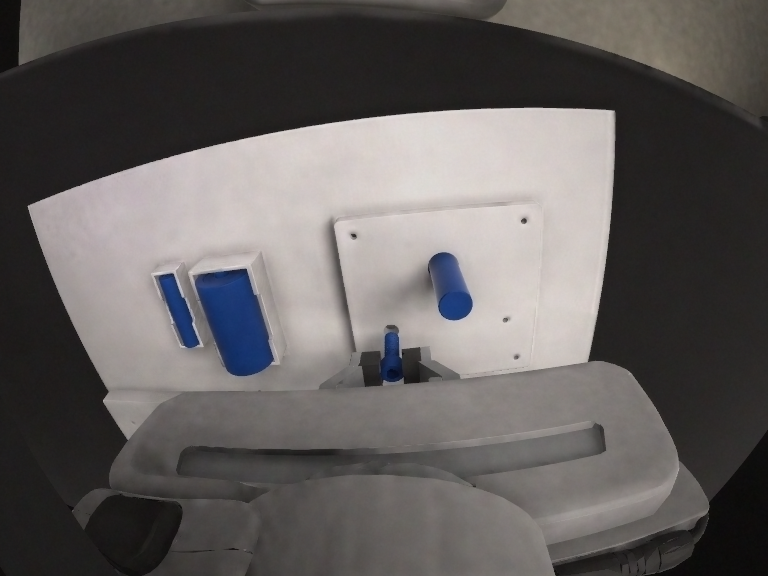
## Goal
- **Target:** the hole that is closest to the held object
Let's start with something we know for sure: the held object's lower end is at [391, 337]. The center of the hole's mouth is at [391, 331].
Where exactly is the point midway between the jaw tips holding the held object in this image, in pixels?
[392, 360]
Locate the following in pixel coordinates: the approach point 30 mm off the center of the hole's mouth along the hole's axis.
[391, 363]
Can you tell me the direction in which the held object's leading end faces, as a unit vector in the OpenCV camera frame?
[0.00, -0.57, 0.82]
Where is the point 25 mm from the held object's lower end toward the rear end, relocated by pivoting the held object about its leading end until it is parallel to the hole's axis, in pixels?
[392, 365]
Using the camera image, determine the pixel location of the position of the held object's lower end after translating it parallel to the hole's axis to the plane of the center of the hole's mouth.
[391, 326]
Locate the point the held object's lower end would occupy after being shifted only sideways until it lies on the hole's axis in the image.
[391, 342]
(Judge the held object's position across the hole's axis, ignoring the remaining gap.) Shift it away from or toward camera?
Away
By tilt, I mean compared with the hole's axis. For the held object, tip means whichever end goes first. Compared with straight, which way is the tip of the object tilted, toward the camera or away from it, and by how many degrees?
Toward the camera, 7°
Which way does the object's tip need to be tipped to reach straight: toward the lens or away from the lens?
Away from the lens, by 7°.
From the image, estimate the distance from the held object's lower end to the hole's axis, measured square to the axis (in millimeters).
4 mm
